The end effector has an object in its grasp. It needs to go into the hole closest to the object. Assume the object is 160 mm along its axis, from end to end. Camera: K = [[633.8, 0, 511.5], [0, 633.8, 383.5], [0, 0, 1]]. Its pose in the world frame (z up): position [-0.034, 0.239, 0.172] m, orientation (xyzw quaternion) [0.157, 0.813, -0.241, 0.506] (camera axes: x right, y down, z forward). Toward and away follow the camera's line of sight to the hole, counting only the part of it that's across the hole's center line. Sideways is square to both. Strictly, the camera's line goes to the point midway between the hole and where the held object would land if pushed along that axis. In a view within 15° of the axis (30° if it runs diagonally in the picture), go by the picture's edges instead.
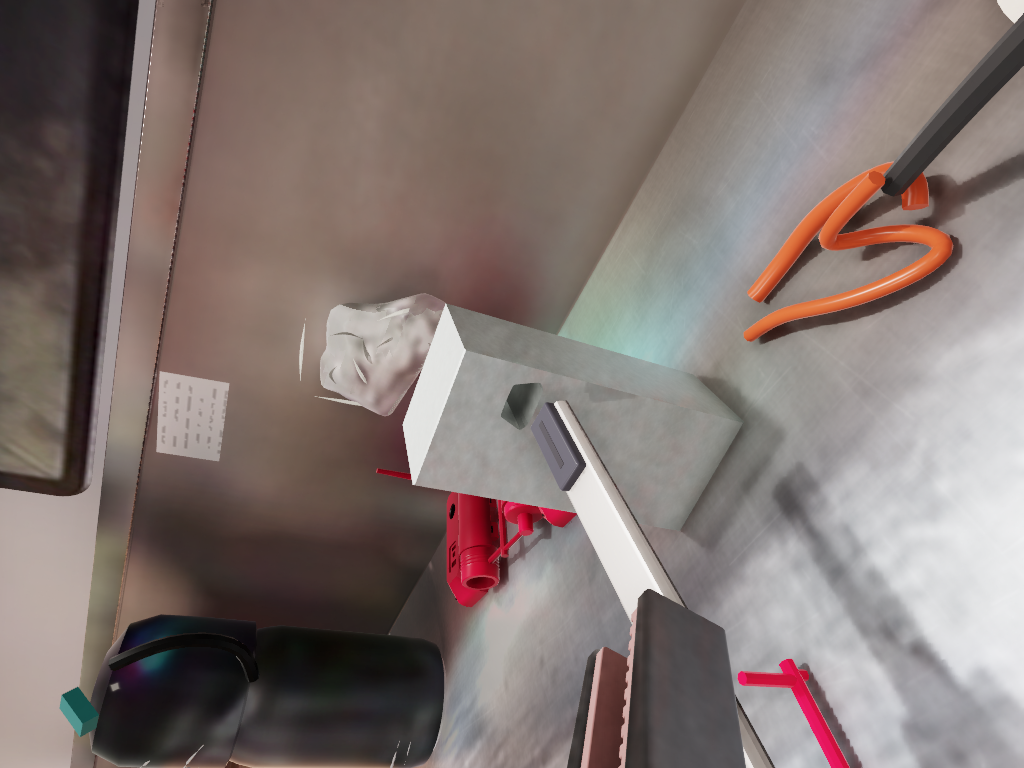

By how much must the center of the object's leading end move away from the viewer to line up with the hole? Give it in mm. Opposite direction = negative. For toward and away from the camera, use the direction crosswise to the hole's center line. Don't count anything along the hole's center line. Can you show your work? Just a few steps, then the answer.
Leading end at (547, 416), hole at (521, 404)
Gap along the axis ≈ 14.1 mm
Pushed straight in, it lands at (536, 395)
Its miss has a component of 0.8 px toward the viewer
Scale that way ≈ 2.42 px/mm
Offset = 0.8 / 2.42 = 0.3 mm
Answer: 0.3
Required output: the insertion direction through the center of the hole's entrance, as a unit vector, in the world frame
[0.51, -0.86, 0.00]
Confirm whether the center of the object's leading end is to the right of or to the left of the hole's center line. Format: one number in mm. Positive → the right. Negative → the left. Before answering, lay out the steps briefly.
Leading end at (547, 416), hole at (521, 404)
Gap along the axis ≈ 14.1 mm
Pushed straight in, it lands at (536, 395)
Its miss has a component of 17.3 px to the right
Scale that way ≈ 2.89 px/mm
Offset = 17.3 / 2.89 = 6.0 mm
Answer: 6.0
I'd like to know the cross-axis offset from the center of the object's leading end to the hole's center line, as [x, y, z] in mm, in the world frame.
[4.0, 2.4, 3.8]
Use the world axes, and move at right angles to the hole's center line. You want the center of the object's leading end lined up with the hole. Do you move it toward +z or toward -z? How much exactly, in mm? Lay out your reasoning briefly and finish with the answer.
Move to the right ≈ -6.0 mm, along [-0.63, -0.38, -0.68]
Move away from the viewer ≈ 0.3 mm, along [0.58, 0.35, -0.73]
z: -6.0 × -0.68 + 0.3 × -0.73 = 3.9 mm
Answer: +z, 3.9 mm
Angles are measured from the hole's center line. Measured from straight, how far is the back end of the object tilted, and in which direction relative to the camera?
14°, away from the camera
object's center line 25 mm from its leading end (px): (576, 472)
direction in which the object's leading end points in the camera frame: [-0.31, -0.64, 0.70]
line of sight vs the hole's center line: 33°
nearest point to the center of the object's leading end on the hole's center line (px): (531, 425)
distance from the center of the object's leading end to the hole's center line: 6.0 mm
